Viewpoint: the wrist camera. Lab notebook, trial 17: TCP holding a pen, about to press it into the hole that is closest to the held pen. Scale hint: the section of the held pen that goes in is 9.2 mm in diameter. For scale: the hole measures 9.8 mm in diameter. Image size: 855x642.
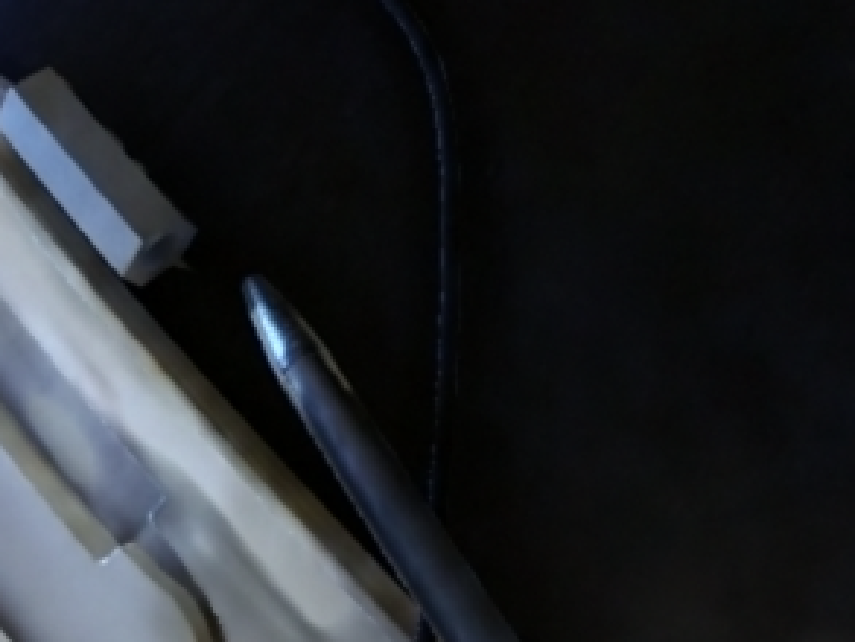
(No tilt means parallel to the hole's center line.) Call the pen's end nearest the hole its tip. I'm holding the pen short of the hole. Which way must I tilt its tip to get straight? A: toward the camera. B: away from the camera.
A
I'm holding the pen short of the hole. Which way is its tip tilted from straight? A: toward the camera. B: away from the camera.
B
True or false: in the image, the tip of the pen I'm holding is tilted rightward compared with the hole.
True
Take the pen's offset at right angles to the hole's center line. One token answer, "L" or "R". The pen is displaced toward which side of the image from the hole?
R
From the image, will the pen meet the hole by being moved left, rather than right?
Yes
